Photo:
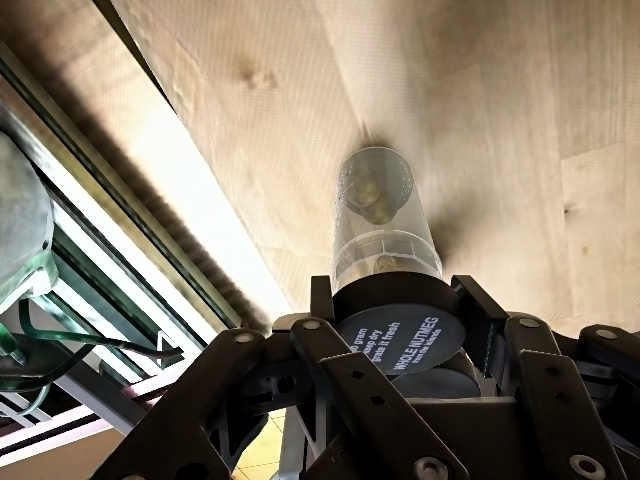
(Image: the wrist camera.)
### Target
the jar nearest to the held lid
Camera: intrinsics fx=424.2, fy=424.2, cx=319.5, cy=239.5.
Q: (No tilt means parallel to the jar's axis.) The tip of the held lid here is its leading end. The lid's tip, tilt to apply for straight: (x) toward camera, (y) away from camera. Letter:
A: y
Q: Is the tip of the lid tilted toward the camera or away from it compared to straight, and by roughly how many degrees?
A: Toward the camera, 12°
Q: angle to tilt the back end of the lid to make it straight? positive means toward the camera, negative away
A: +12°
